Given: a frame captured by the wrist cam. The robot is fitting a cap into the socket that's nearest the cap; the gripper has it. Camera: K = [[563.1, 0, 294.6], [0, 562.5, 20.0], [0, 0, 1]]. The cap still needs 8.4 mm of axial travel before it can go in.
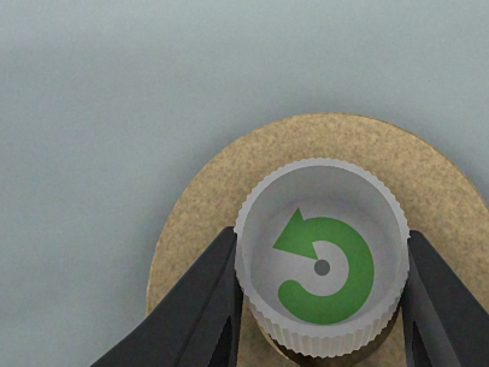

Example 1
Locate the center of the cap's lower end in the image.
(321, 270)
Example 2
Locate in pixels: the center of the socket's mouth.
(324, 280)
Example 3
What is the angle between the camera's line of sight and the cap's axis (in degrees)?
18°
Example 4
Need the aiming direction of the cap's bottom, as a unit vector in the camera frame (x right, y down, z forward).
[0.04, 0.67, 0.74]
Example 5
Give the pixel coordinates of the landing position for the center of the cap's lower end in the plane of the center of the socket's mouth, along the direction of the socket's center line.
(325, 278)
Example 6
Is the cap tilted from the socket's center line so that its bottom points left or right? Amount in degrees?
Left, 5°
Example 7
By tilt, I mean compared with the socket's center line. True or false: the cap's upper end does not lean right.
false
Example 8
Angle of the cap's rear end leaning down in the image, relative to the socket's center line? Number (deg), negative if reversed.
-7
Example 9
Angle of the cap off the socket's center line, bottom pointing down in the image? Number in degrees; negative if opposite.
+7
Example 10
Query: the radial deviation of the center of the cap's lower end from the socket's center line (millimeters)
0.4 mm
